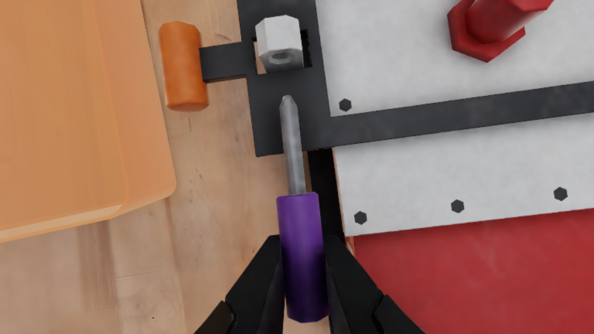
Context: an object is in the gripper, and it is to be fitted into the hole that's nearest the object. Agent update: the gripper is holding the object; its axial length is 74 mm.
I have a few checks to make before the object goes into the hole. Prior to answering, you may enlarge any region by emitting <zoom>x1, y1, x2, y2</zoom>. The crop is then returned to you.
<zoom>200, 0, 430, 230</zoom>
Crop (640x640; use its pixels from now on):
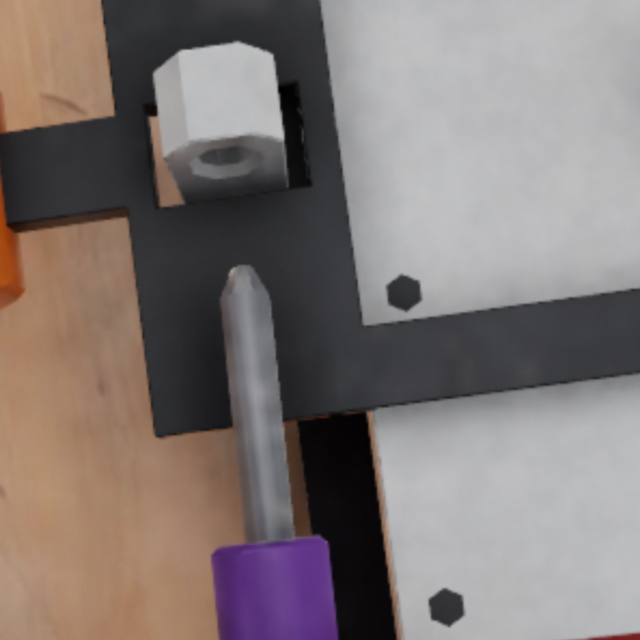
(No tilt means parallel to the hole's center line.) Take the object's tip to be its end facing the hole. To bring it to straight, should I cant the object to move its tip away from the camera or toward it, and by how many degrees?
Tip toward the camera, 3°
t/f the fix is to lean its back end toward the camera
false
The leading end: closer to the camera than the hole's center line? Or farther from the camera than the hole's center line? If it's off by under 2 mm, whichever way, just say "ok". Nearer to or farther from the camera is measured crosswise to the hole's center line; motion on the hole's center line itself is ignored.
Closer
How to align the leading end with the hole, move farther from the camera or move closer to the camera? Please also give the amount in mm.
Farther, 8.2 mm
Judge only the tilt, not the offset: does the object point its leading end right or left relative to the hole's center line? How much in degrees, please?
Right, 1°
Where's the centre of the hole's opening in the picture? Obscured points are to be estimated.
[227, 162]
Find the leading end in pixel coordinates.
[242, 267]
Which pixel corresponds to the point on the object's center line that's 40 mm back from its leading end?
[274, 588]
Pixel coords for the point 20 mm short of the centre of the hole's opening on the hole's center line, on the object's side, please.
[245, 308]
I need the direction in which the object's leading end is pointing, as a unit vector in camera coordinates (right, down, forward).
[-0.10, -0.99, 0.07]
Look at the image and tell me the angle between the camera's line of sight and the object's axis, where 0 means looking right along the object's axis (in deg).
72°
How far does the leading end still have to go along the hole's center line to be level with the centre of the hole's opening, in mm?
16.7 mm
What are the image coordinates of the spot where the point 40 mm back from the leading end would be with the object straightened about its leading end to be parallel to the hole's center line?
[283, 586]
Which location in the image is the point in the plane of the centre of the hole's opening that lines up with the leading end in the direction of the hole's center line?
[225, 136]
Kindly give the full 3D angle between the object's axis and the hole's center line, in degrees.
3°
